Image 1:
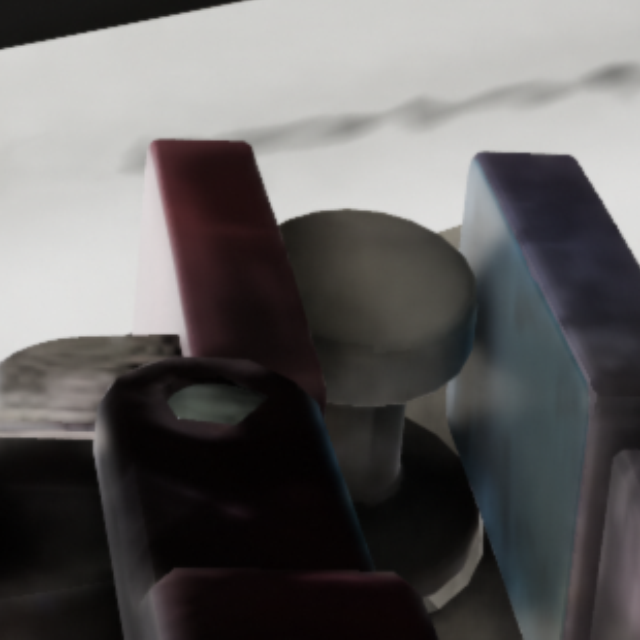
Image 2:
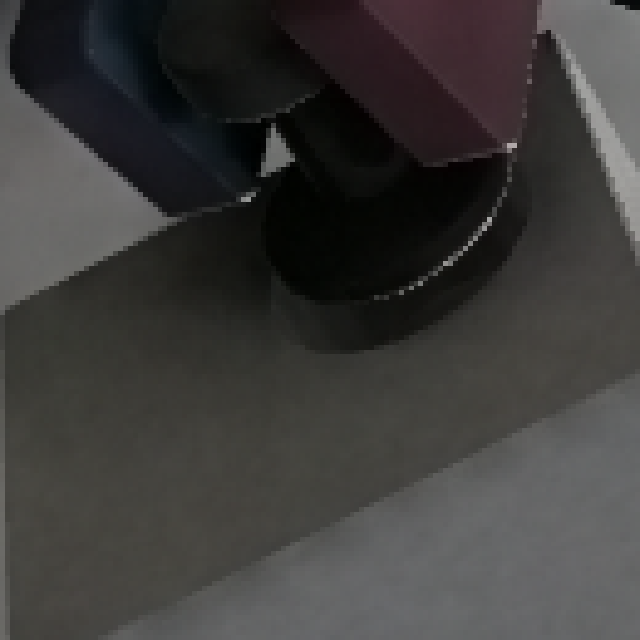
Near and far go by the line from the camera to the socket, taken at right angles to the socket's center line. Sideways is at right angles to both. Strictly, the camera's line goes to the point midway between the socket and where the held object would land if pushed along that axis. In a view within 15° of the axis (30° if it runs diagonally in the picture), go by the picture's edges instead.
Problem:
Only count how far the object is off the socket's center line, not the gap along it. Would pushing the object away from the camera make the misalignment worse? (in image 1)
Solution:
No
